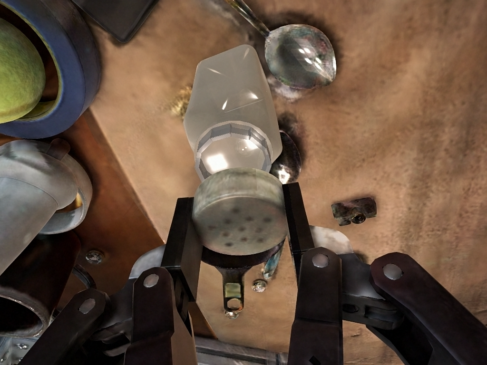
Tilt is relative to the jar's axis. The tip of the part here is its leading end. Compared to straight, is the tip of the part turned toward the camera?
Yes
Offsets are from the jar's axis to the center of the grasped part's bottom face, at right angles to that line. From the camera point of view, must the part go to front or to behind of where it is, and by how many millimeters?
To front, 7.4 mm
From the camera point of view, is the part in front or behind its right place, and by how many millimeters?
Behind, 7.4 mm
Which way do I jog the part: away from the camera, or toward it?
toward
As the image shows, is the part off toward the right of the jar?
Yes
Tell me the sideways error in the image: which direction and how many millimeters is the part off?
Right, 3.8 mm
